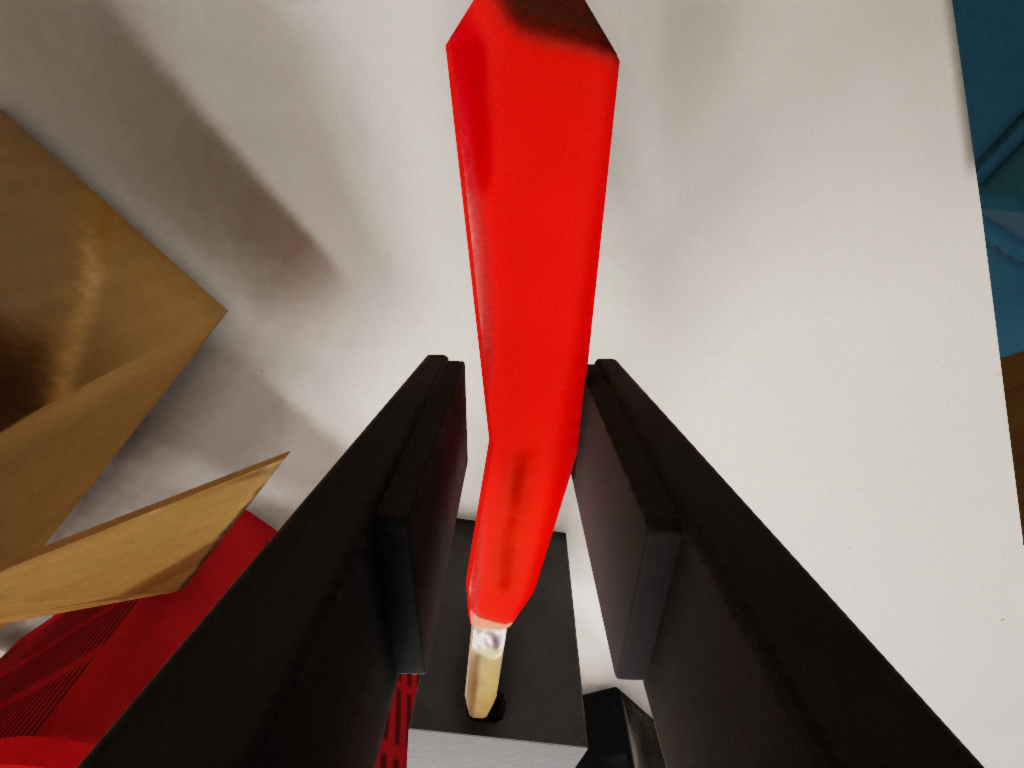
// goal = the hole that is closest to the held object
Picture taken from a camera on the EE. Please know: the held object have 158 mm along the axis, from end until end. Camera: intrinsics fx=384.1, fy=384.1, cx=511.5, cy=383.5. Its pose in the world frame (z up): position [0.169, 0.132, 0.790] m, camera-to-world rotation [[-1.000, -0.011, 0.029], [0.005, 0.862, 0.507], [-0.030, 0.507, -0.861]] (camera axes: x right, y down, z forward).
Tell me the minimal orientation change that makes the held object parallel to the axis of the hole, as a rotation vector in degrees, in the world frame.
[-7, 1, -4]
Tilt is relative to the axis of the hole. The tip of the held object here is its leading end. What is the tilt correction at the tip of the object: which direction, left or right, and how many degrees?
Left, 5°
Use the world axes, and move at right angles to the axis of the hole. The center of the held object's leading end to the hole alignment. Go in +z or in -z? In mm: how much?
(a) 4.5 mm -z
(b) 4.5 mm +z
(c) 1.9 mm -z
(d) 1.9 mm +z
c
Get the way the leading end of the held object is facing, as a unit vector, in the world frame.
[0.09, 0.99, 0.12]
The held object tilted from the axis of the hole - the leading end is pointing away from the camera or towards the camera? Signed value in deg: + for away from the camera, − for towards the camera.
-6
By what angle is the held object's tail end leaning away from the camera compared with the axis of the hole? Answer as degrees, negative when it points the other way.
6
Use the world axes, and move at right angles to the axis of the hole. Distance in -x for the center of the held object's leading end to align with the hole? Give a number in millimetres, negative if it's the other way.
2.1
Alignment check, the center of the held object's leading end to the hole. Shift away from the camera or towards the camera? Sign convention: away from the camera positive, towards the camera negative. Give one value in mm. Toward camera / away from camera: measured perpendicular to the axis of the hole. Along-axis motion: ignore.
2.4
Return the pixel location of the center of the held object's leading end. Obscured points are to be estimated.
(478, 710)
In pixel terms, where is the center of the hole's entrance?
(485, 704)
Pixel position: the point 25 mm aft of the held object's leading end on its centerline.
(483, 657)
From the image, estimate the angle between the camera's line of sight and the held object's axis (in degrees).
26
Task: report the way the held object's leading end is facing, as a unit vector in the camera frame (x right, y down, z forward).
[-0.09, 0.91, 0.40]
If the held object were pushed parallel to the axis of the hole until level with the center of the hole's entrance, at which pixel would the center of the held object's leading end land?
(478, 712)
